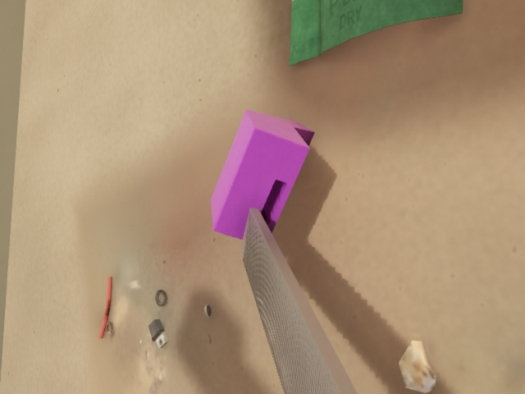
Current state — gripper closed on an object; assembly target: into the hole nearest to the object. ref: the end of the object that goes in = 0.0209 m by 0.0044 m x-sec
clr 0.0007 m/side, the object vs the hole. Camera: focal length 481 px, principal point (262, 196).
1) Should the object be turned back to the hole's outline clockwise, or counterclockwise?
clockwise
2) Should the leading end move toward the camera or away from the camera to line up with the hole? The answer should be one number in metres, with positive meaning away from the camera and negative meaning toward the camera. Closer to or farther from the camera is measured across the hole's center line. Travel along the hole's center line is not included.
-0.0075
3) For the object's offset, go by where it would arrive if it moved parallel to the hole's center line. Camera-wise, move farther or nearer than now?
Nearer
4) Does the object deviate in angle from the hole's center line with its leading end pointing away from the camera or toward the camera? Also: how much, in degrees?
Away, 4°
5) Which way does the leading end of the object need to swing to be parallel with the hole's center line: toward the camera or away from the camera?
Toward
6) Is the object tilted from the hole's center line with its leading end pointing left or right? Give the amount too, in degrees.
Left, 4°
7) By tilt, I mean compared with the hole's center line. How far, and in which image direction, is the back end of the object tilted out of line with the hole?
4° to the right
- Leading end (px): (249, 228)
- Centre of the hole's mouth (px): (271, 203)
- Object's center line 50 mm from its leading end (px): (270, 278)
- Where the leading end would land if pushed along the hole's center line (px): (248, 225)
